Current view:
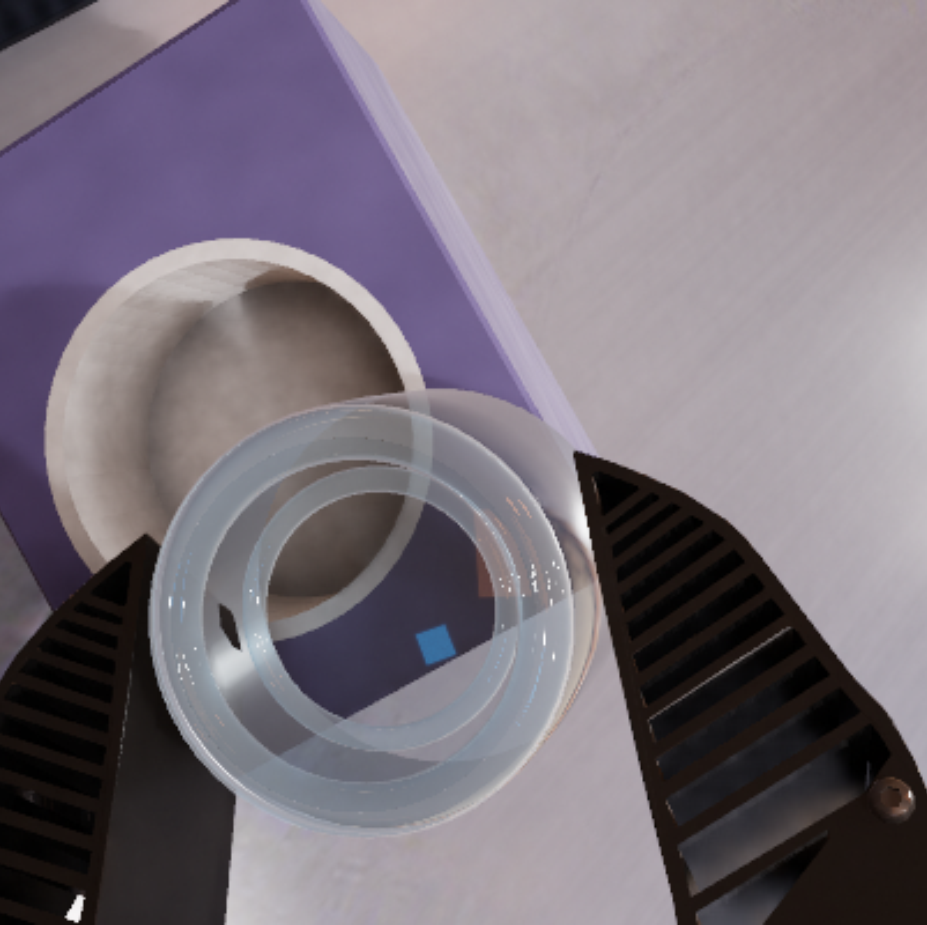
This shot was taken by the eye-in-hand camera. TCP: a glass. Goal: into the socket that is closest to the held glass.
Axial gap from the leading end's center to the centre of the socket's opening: 0.0029 m

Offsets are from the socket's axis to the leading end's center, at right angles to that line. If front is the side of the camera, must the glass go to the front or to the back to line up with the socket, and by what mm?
To the back, 24.6 mm.

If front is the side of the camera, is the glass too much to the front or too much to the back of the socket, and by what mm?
Too much to the front, 24.6 mm.
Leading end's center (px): (439, 575)

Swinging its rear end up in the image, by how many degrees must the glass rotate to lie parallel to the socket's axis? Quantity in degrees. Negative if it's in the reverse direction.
-1
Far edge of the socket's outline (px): (68, 484)
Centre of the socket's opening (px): (234, 442)
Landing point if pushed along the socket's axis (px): (443, 572)
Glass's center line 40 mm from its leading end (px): (361, 620)

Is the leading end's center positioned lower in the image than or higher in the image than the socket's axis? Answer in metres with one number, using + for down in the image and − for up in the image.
+0.0241

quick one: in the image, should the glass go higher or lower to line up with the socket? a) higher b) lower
a
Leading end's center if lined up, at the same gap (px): (226, 443)

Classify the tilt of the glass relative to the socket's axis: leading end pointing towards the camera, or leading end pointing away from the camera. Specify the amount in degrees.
Away, 1°
